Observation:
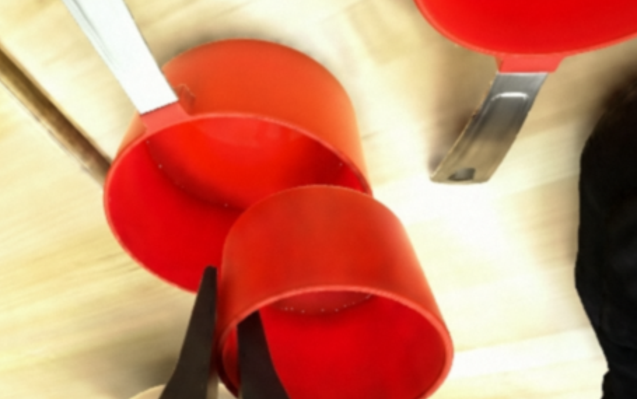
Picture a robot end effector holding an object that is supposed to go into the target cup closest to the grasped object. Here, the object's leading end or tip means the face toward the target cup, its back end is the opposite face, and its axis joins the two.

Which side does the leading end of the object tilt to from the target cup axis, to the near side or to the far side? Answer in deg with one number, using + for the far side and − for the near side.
5

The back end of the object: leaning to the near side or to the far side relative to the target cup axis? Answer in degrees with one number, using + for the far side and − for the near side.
-5

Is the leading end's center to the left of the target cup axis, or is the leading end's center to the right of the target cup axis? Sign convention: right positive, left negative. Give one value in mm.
23.8

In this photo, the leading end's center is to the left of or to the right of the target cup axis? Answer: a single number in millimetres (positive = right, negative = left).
23.8

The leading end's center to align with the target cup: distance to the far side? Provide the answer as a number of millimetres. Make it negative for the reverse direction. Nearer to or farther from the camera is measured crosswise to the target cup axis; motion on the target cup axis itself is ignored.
8.8

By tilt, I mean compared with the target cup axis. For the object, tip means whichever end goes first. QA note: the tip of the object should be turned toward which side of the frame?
Right

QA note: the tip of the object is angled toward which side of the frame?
Left

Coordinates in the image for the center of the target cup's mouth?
(235, 222)

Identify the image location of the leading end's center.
(313, 251)

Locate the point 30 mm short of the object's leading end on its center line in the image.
(327, 345)

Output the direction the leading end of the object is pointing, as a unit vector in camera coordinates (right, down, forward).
[0.07, -0.54, 0.84]

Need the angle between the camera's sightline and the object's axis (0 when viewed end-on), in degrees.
46°

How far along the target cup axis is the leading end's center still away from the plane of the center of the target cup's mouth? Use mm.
17.3 mm

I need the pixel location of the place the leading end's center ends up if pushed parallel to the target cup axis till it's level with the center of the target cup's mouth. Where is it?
(311, 206)

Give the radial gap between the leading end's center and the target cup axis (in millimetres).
25.3 mm
